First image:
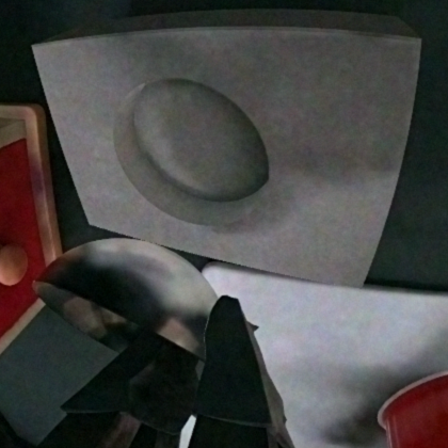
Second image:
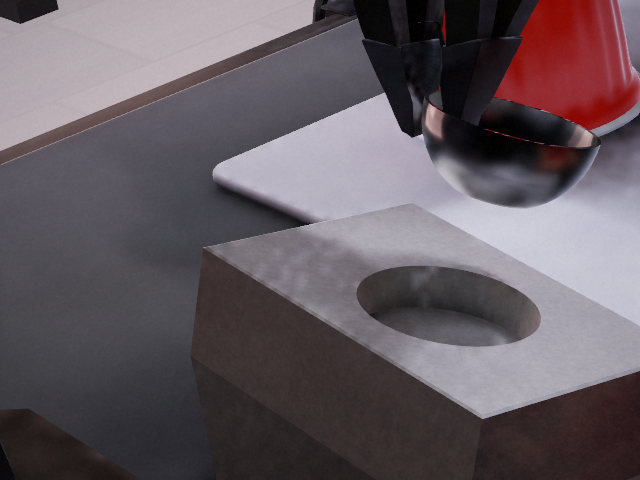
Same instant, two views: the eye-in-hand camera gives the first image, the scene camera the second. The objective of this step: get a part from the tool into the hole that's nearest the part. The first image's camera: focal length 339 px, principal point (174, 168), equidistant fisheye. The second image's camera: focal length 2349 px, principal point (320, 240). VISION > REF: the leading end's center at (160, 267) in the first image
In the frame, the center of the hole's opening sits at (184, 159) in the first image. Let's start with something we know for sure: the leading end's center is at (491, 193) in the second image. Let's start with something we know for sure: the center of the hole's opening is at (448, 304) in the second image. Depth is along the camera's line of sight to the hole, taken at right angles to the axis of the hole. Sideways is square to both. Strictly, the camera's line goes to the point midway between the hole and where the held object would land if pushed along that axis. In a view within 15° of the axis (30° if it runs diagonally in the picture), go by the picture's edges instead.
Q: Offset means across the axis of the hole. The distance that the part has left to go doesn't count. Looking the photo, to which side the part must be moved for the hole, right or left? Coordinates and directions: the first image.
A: Left
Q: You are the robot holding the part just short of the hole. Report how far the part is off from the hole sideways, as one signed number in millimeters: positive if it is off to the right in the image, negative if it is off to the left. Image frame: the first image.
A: +12.6 mm
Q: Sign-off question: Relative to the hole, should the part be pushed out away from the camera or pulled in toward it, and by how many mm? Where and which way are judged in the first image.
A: In toward the camera, 10.1 mm
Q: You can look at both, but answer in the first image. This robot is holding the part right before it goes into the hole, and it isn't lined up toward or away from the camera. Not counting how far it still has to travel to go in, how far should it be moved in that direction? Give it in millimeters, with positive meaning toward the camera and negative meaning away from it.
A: +10.1 mm
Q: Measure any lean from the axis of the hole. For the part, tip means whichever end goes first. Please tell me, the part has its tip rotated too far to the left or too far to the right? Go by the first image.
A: Too far to the left.
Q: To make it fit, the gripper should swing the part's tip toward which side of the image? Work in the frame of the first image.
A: Right
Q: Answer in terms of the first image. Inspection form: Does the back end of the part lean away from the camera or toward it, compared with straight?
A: The back end leans 8° away from the camera.
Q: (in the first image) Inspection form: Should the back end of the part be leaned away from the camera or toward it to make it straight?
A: The back end should be leaned 8° toward the camera.
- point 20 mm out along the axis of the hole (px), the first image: (152, 199)
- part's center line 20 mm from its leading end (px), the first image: (126, 332)
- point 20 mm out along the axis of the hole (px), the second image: (459, 239)
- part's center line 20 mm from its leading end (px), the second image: (510, 126)
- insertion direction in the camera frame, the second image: [-0.13, 0.91, 0.39]
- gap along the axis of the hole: 29.5 mm
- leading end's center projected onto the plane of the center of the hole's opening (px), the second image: (475, 288)
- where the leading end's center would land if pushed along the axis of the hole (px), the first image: (203, 202)
